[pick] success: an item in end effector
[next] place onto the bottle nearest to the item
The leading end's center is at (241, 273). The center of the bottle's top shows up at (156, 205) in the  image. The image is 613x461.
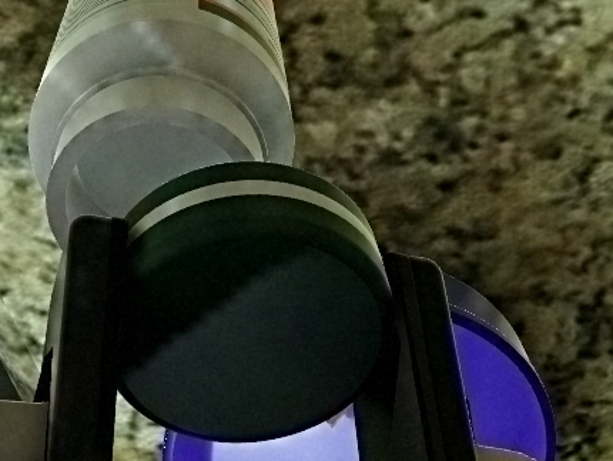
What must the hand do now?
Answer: Swing the item's rear end 3 degrees left and 6 degrees closer to the camera, pivoting on its leading end. Move the item 13.3 mm left and 5.7 mm farther from the camera. Then guide it straight on.

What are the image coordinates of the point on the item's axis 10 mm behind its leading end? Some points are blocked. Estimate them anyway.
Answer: (247, 323)

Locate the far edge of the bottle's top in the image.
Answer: (156, 297)

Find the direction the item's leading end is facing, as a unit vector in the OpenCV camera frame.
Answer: [-0.08, -0.47, 0.88]

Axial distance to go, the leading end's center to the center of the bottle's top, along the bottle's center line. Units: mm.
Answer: 27.5 mm

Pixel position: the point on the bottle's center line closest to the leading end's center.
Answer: (148, 305)

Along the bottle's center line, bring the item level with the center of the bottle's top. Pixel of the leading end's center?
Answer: (235, 176)

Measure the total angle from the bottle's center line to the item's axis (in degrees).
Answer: 7
